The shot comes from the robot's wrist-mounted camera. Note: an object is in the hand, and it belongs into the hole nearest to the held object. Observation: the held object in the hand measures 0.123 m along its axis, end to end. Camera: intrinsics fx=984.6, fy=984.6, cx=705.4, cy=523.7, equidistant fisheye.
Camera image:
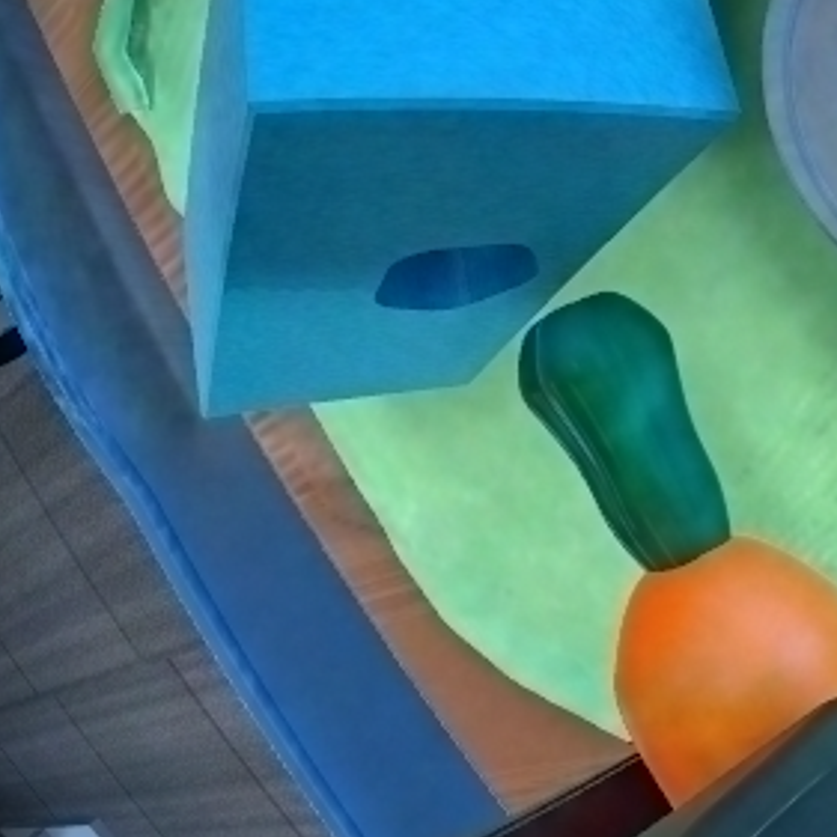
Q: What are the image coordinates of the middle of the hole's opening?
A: [455, 278]

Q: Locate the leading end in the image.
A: [567, 306]

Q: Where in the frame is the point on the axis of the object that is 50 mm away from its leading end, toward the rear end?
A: [759, 712]

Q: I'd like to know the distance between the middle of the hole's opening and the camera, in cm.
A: 10.9 cm

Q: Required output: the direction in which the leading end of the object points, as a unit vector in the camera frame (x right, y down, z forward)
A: [-0.42, -0.90, -0.12]

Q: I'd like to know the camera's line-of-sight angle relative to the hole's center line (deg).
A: 69.1°

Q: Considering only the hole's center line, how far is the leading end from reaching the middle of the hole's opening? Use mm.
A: 5.7 mm

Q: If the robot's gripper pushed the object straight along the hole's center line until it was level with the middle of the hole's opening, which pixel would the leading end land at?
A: [557, 258]

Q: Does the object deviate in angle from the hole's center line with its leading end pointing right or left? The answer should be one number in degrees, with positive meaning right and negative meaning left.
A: -13.2

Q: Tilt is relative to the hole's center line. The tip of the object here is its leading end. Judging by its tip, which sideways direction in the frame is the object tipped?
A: Left

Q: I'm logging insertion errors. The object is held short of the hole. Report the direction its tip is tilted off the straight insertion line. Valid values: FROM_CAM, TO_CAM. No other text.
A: TO_CAM

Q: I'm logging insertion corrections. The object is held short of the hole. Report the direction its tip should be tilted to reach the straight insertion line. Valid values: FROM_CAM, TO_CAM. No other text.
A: FROM_CAM
